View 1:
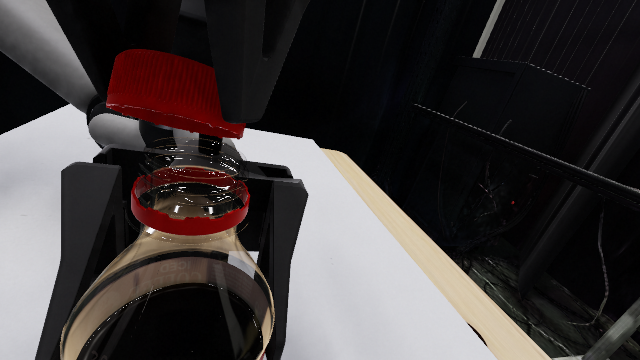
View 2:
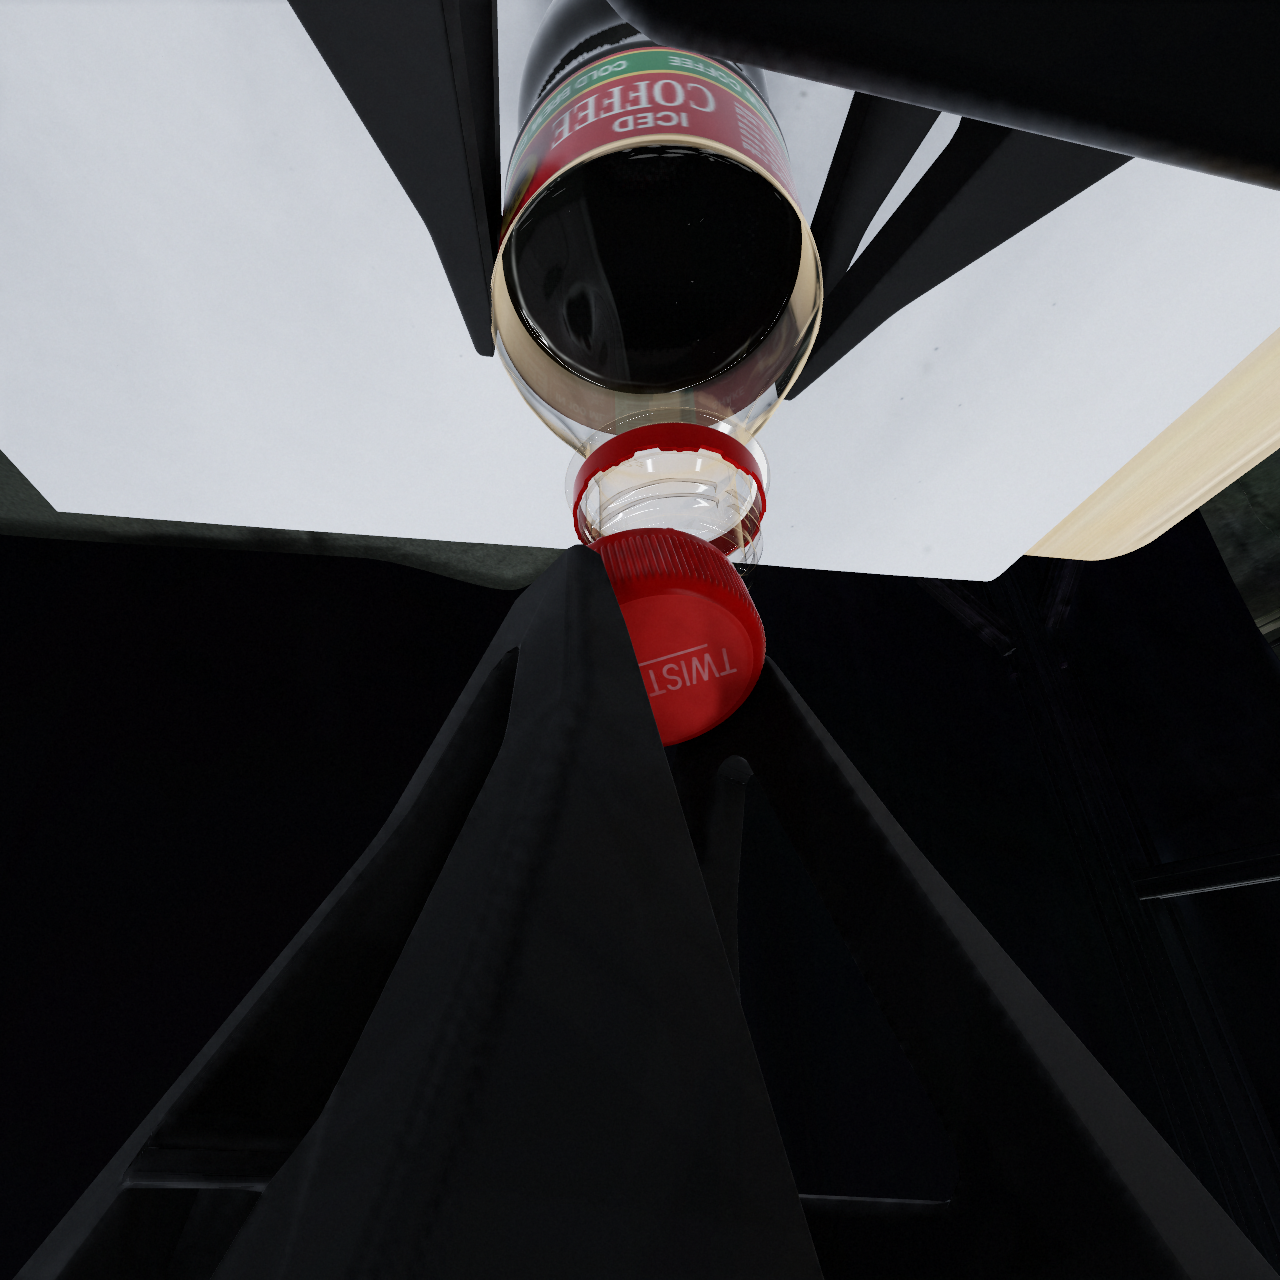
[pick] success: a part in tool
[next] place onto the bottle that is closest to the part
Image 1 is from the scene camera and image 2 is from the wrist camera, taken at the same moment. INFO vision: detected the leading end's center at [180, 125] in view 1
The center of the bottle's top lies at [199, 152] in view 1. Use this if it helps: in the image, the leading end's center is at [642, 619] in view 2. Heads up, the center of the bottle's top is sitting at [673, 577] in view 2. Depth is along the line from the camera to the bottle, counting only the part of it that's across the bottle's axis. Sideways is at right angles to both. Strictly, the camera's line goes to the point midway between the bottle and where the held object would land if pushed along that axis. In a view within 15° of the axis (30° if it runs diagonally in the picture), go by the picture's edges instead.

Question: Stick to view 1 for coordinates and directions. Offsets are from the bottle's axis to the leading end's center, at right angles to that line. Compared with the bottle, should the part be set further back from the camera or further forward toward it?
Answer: Further back
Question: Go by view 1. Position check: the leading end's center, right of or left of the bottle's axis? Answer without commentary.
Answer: Left
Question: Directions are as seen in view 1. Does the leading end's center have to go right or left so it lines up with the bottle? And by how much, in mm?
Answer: Right, 4.7 mm
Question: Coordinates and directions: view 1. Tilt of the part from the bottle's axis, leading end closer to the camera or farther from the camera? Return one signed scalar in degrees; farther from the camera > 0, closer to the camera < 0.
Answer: -23
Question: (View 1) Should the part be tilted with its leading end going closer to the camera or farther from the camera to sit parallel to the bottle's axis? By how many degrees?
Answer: Farther, 23°
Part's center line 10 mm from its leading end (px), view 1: [188, 86]
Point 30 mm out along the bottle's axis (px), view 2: [686, 775]
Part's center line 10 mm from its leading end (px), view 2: [654, 663]
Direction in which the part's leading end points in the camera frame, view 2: [-0.16, -0.61, 0.78]
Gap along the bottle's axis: 6.9 mm
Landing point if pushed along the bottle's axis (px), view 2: [640, 579]
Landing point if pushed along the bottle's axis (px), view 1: [179, 151]
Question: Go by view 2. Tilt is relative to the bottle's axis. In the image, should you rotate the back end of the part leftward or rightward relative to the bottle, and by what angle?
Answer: Leftward, 9°
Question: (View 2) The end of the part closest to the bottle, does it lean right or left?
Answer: It leans left.
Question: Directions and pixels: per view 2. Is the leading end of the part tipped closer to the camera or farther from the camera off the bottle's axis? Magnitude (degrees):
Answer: Farther, 22°
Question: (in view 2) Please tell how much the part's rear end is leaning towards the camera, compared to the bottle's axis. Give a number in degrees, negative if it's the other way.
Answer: 22
